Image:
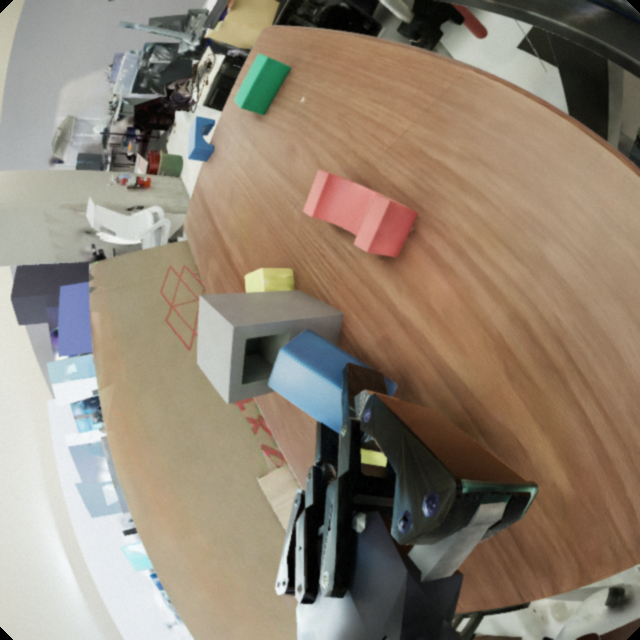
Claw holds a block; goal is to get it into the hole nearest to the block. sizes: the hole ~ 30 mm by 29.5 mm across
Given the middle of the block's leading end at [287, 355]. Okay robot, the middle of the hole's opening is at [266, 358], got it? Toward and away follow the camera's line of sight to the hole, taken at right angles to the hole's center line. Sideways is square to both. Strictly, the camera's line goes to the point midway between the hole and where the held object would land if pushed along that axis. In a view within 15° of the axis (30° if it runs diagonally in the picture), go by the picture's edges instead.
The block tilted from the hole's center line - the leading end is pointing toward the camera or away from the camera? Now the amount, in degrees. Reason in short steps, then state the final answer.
If it were straight, the block would be seen about 47° from end-on
It's seen about 74° from end-on
Its tail end leans 74 - 47 = 27° away from the camera, so its leading end points toward the camera
=> toward, 27°
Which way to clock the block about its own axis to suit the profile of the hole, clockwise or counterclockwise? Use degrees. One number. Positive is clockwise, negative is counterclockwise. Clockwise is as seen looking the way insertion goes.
5
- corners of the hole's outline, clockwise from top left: [245, 338], [290, 332], [283, 374], [241, 384]
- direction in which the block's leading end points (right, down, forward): [-0.82, -0.51, 0.25]
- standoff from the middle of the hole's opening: 11.3 mm
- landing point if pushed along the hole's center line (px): [276, 346]
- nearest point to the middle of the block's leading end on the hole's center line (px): [277, 367]
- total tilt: 27°
